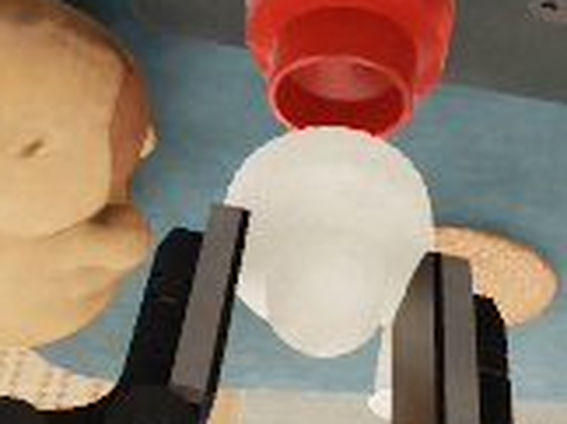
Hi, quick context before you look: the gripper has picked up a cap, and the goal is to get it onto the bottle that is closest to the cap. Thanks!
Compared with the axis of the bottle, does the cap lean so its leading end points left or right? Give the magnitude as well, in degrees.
Left, 3°
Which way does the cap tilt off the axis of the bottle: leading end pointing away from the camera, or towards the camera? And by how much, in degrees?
Away, 28°
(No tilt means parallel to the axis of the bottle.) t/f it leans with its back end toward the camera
true
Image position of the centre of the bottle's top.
[339, 102]
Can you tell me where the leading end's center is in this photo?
[326, 216]
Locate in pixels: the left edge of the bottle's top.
[264, 95]
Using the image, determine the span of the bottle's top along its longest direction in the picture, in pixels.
150 px
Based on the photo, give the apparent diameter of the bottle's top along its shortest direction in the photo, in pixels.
90 px
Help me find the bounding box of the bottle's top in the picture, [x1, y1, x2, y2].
[265, 54, 414, 144]
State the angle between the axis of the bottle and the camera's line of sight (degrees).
54°
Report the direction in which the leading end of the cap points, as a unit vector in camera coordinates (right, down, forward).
[0.09, -0.57, 0.81]
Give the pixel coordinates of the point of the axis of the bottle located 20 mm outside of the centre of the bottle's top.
[329, 187]
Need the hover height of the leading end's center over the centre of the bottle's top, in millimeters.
27 mm
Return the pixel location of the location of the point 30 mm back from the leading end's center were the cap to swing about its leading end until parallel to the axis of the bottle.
[309, 366]
